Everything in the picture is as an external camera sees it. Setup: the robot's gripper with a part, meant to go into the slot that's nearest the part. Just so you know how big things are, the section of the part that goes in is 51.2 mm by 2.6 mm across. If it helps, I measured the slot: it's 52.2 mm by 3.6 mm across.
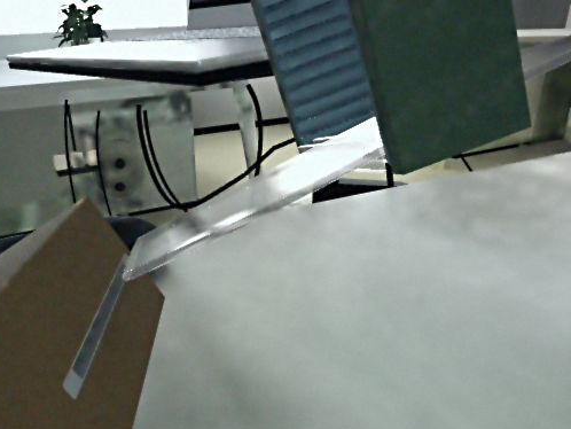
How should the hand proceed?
Swing the part's rear end 5° up in the image and 14° towards the camera, pivoting on its leading end. Twist it 8° counterclockwise, as seen from its rear end. Shift the part 7.6 mm down in the image and 1.3 mm away from the camera. Then push it straight in.
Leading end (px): [131, 256]
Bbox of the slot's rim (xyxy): [74, 265, 126, 372]
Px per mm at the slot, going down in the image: 4.2
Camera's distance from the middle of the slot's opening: 12.6 cm
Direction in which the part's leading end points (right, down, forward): [-0.90, 0.45, 0.02]
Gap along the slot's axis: 13.3 mm
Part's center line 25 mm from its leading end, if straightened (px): [222, 199]
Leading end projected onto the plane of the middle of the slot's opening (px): [86, 283]
